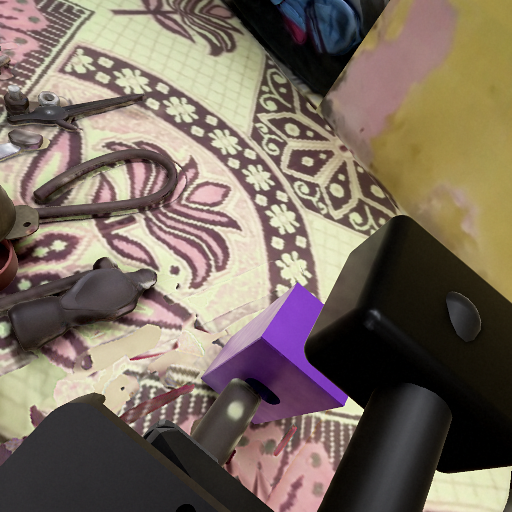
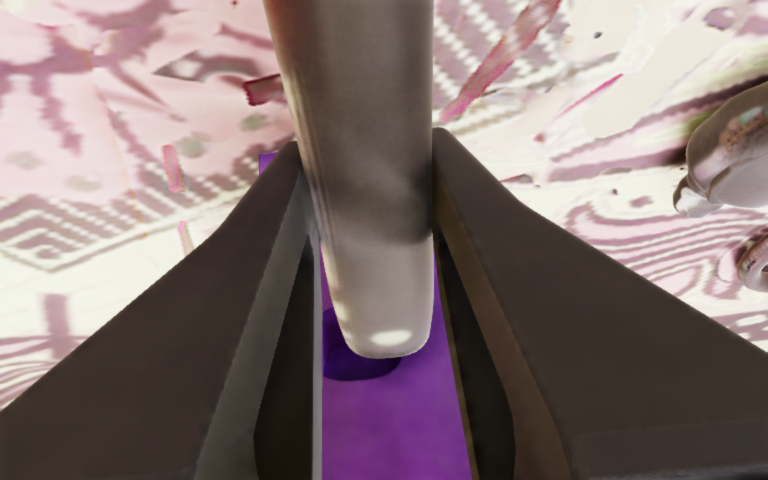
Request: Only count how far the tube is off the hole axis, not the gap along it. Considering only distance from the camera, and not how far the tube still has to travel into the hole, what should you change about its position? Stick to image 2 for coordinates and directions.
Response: Move it closer to the camera
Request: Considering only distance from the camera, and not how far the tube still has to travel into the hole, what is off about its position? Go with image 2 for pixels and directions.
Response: It is too far from the camera
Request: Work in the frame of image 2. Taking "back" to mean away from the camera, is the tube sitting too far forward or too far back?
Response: too far back
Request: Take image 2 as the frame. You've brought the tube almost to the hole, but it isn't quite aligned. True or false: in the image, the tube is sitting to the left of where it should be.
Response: False
